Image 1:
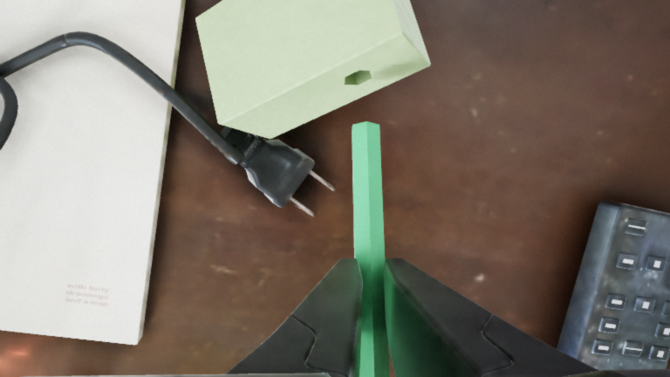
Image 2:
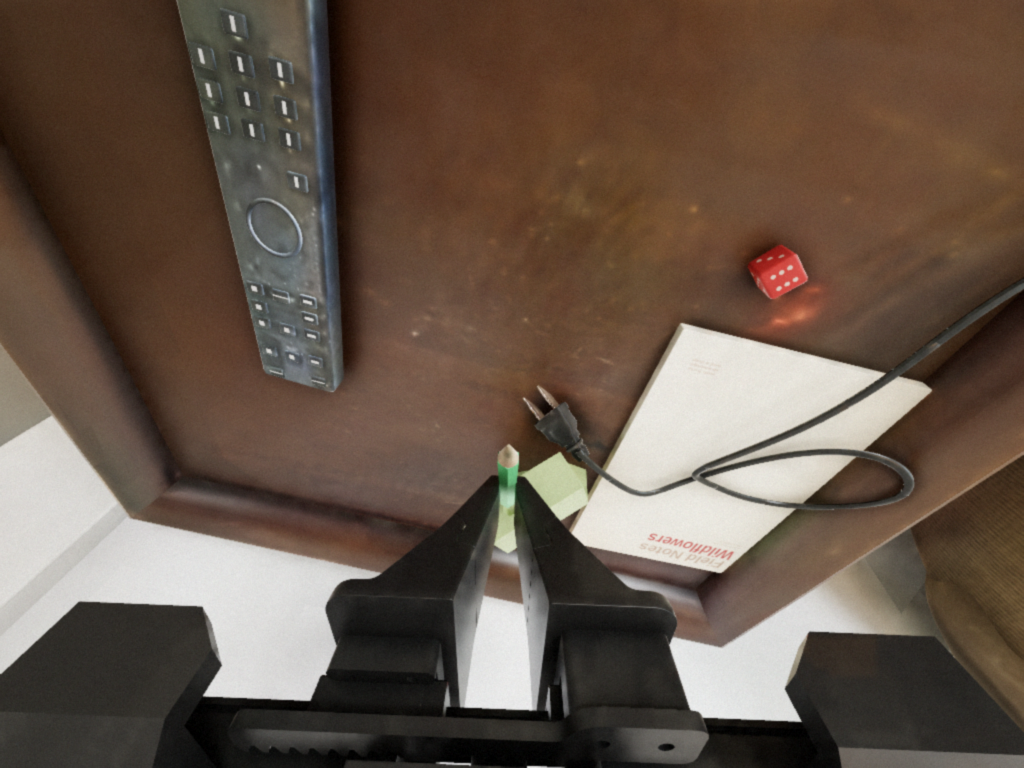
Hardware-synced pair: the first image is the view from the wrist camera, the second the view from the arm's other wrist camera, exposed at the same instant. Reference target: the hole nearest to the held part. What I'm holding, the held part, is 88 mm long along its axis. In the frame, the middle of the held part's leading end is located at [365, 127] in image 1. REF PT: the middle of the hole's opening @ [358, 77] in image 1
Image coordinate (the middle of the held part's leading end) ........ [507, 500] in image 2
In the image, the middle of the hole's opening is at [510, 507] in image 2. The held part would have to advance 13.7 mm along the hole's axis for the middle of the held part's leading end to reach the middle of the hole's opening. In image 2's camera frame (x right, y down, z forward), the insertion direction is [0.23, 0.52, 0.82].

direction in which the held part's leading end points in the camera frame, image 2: [-0.01, 0.46, 0.89]
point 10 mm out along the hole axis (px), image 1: [368, 112]
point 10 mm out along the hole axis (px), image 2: [505, 502]
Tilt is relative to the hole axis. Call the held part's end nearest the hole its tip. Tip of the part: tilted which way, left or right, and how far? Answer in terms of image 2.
14° to the left
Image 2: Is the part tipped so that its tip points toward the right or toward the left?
Its tip points toward the left.
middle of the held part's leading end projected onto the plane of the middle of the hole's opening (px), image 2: [513, 507]
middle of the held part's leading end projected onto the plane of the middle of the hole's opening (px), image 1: [351, 79]
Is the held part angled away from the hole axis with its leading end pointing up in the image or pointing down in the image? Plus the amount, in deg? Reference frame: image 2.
up, 5 degrees
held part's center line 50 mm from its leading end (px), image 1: [371, 330]
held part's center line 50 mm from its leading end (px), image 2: [507, 476]
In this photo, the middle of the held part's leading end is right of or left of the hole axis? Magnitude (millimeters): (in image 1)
left, 1.9 mm
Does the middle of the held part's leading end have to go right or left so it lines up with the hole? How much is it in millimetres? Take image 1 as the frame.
right, 1.9 mm
